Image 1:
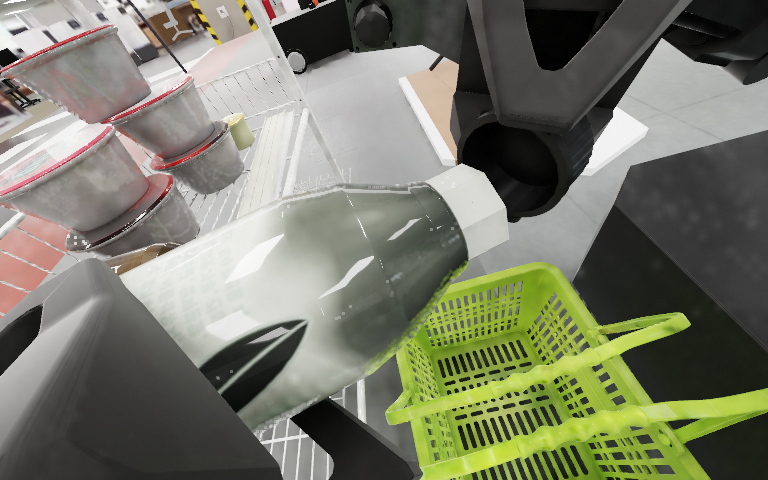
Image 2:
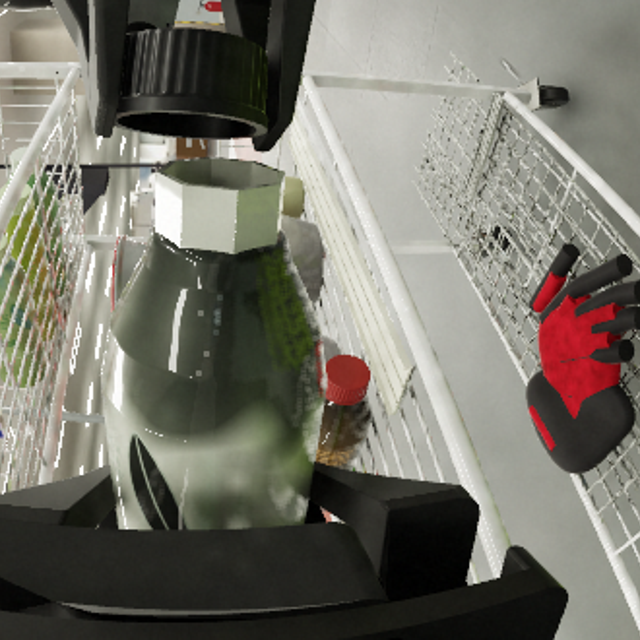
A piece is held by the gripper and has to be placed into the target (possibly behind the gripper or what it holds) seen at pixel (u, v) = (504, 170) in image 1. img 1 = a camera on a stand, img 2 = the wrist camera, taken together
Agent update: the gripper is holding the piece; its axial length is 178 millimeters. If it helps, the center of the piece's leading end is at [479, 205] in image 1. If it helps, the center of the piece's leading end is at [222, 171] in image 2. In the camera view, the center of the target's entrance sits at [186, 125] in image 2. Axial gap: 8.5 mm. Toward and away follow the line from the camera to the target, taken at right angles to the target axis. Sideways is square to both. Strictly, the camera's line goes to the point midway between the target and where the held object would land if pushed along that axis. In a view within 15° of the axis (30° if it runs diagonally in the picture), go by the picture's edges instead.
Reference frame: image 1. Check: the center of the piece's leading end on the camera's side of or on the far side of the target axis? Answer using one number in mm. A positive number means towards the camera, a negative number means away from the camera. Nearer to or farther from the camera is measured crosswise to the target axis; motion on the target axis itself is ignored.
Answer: -7.6

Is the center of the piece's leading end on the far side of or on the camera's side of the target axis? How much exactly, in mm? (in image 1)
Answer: Far side, 7.6 mm

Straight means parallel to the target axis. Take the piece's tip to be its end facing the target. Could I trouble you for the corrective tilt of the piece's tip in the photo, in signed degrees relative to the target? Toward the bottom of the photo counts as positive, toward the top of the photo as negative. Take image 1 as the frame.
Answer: -16.3°

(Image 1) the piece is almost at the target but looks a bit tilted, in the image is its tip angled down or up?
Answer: its tip is angled down.

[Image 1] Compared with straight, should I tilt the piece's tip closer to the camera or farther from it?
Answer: Farther from the camera.

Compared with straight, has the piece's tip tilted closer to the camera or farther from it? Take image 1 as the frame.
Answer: Closer to the camera.
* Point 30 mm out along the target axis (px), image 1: [433, 237]
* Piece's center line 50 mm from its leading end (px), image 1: [327, 283]
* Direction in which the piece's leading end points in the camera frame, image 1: [0.89, -0.45, 0.06]
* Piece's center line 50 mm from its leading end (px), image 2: [214, 376]
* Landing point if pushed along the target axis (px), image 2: [224, 129]
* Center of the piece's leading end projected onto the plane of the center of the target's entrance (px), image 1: [496, 189]

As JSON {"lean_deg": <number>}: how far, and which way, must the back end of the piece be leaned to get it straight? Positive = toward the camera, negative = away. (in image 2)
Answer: {"lean_deg": 19.9}
